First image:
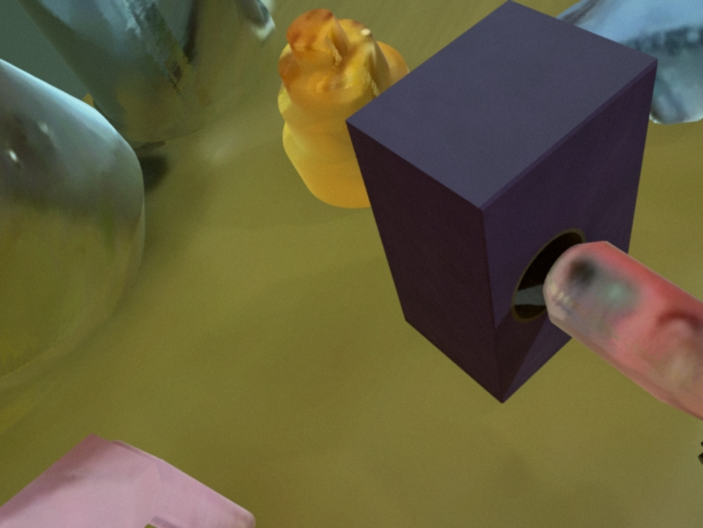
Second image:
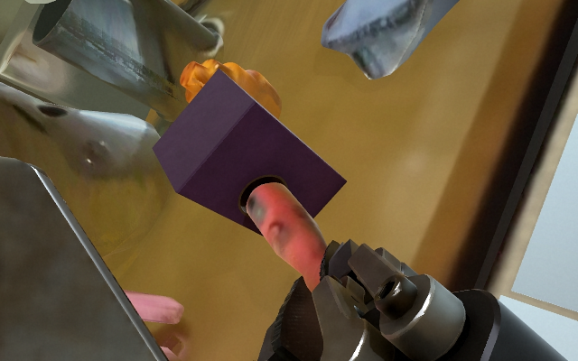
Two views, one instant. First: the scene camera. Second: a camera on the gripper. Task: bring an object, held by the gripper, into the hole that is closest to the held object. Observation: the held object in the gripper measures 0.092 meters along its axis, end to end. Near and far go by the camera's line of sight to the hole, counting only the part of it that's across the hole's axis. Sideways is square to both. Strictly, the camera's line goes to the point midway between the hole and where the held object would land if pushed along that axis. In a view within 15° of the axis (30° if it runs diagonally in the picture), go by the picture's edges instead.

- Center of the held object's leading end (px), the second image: [263, 196]
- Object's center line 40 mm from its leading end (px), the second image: [305, 251]
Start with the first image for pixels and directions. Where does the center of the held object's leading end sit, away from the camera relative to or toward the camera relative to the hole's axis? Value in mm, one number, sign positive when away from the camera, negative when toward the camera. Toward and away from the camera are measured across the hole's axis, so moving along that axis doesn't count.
-3
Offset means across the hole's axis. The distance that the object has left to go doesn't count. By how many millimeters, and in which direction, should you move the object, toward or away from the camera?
3 mm away from the camera
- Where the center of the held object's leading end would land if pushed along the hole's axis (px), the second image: [261, 192]
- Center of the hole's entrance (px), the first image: [549, 276]
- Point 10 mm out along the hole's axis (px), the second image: [273, 208]
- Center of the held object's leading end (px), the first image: [563, 271]
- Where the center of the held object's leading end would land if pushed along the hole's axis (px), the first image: [553, 264]
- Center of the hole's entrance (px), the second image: [264, 196]
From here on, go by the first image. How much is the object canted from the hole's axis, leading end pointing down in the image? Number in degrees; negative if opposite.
-1
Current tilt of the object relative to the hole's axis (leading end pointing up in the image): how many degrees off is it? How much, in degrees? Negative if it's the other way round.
1
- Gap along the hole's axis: 3 mm
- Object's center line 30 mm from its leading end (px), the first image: [679, 351]
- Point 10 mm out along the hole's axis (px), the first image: [584, 299]
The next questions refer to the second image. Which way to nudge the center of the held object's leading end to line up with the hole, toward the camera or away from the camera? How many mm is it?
Away, 4 mm
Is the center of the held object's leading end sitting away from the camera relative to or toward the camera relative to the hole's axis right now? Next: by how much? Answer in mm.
Toward, 4 mm
